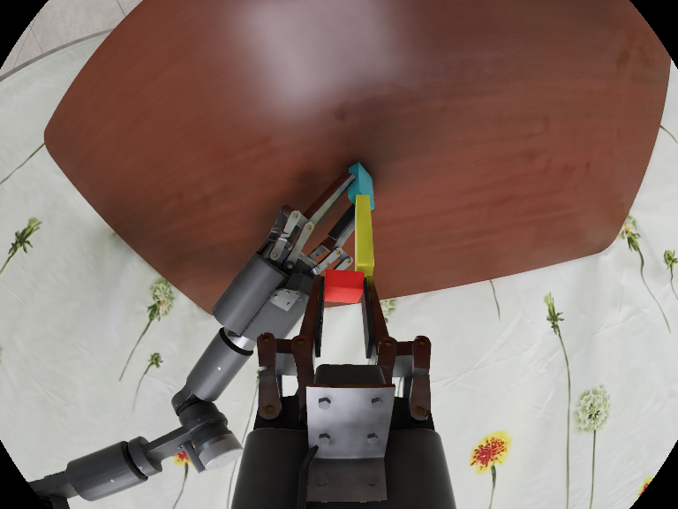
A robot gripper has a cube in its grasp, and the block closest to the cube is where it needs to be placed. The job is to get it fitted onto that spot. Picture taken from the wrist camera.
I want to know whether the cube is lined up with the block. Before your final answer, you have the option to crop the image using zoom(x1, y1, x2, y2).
zoom(300, 220, 400, 320)
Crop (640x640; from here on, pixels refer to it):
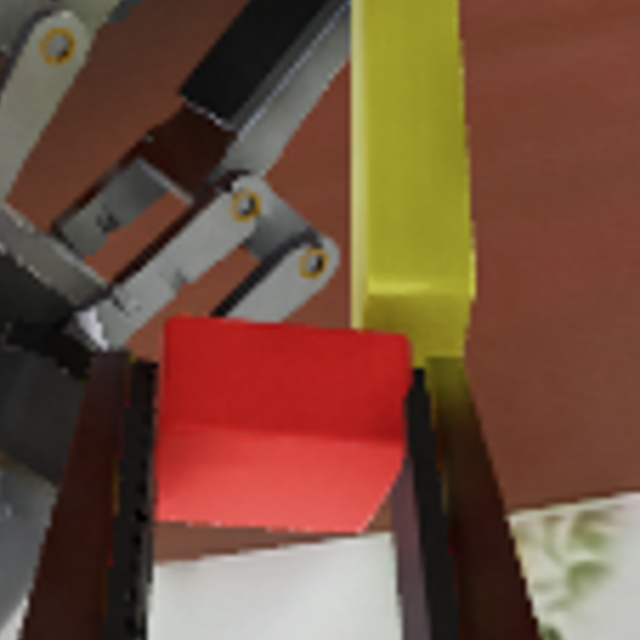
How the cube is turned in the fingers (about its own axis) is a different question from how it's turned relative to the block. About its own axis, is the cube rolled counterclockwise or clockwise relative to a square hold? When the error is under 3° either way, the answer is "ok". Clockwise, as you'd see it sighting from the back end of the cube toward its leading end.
clockwise
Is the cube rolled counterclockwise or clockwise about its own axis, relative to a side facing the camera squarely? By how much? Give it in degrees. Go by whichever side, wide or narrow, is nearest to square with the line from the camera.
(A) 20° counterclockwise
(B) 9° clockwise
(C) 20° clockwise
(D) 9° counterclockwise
B
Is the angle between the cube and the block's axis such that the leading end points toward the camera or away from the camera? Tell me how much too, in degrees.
toward, 9°
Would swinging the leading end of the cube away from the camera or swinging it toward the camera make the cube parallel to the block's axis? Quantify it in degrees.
away, 9°
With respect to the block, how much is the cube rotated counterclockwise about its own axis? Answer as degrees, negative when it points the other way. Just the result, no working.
-8
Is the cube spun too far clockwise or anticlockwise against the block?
clockwise
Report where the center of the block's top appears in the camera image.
(410, 356)
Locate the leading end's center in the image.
(271, 373)
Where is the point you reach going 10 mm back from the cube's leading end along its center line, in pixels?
(270, 447)
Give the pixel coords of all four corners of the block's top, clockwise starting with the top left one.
(364, 285), (477, 289), (450, 419), (349, 416)
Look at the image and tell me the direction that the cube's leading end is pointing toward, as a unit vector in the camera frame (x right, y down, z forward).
[0.02, -0.86, 0.51]
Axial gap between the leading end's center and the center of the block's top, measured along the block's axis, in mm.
3.0 mm
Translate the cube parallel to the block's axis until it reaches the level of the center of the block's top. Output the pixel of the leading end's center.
(271, 354)
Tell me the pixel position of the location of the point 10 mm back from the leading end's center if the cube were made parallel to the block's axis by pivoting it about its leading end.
(269, 441)
